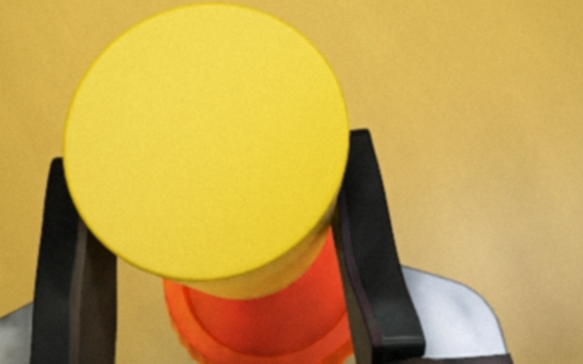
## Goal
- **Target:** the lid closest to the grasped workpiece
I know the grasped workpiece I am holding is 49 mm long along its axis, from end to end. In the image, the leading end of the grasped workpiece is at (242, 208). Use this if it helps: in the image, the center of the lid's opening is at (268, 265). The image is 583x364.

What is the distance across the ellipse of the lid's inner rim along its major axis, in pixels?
177 px
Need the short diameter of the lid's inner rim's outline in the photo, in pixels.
164 px
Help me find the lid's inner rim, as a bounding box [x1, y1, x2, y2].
[182, 185, 357, 354]
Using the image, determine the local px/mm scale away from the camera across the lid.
4.3
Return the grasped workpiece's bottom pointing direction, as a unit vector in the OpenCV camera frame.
[0.09, 0.39, 0.92]
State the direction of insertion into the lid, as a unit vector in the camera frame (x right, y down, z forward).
[0.12, 0.57, 0.81]
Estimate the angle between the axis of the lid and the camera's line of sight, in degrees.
23 degrees
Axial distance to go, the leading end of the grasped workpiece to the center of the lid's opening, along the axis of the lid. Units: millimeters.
32.0 mm
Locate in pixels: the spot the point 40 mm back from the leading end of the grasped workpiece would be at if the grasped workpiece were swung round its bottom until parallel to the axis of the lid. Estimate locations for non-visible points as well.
(205, 99)
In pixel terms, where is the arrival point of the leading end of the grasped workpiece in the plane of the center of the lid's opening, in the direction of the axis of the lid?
(263, 269)
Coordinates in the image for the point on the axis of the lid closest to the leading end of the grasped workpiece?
(248, 203)
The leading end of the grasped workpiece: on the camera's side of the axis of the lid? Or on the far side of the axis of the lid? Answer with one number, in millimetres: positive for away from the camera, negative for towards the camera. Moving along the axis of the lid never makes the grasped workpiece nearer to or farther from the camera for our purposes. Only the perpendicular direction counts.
-0.5
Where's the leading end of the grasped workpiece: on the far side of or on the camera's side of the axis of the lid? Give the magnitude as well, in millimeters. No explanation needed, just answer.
Camera's side, 0.5 mm
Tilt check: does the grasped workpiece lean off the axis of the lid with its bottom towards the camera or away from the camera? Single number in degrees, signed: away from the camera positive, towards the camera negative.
12
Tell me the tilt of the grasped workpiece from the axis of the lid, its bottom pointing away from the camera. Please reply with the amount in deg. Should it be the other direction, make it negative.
12
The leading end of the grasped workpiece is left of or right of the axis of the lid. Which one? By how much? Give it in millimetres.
Left, 1.5 mm
